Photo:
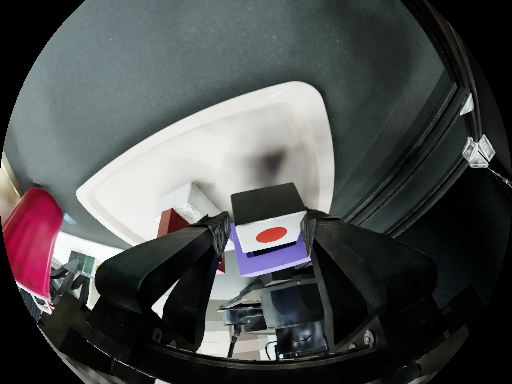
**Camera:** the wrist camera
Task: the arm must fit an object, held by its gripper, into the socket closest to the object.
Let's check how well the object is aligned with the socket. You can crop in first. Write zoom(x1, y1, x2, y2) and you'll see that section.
zoom(220, 180, 340, 300)
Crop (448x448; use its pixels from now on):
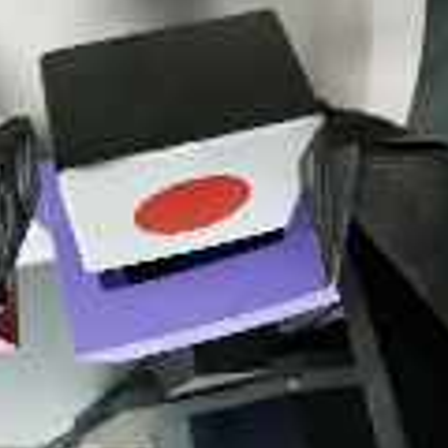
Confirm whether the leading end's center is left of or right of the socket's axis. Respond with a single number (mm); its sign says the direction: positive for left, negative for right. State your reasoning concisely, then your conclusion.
Leading end at (176, 203), socket at (180, 217)
Gap along the axis ≈ 12.4 mm
Pushed straight in, it lands at (189, 217)
Its miss has a component of 9.4 px right
Scale that way ≈ 4.89 px/mm
Offset = 9.4 / 4.89 = 1.9 mm
Final answer: -1.9
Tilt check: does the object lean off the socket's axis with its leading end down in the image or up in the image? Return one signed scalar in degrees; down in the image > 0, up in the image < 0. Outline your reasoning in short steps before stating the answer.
Leading end at (176, 203)
30 mm back along its center line: (172, 110)
If it were straight, that would be at (132, 154)
The difference has a component of 43.8 px up in the image
At about 6.52 px/mm, that's 43.8 / 6.52 = 6.7 mm
Its back end leans asin(6.7 / 30) = 13° that way, so its leading end points down in the image
Final answer: 13
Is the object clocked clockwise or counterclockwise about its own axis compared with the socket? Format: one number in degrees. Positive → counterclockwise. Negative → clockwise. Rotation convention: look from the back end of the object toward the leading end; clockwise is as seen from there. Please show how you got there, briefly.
Across its leading end, its midline runs from (77, 224) to (272, 180)
Matched to the socket, that would run from (77, 222) to (272, 181)
So it's rolled about 1° counterclockwise
Final answer: 1
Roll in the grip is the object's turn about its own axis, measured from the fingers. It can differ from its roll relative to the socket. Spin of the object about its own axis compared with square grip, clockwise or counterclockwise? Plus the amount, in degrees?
counterclockwise, 13°
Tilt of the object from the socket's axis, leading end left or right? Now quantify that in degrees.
left, 11°
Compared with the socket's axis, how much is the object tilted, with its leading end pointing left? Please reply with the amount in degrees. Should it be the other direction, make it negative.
11
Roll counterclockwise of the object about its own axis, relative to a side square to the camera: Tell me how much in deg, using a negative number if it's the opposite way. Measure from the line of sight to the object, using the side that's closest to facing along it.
12
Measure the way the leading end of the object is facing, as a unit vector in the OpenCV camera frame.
[0.07, 0.65, 0.76]
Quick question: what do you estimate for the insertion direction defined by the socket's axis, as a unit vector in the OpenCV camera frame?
[0.27, 0.45, 0.85]
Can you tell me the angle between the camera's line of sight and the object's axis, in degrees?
27°
